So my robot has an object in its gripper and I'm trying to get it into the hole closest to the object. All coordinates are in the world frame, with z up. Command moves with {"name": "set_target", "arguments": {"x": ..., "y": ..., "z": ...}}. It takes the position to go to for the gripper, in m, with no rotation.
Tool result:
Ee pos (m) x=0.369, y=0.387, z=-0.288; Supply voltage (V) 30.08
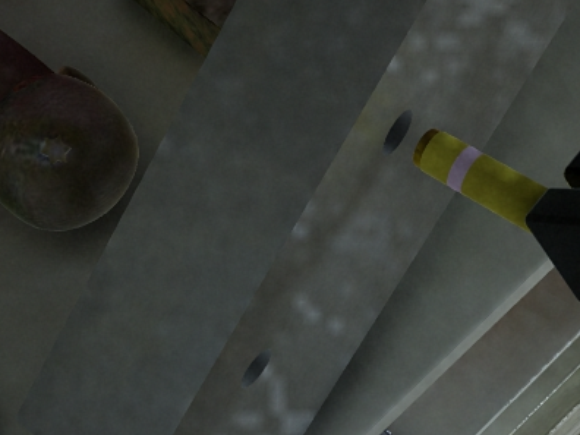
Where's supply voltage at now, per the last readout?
30.08 V
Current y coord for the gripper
0.387 m
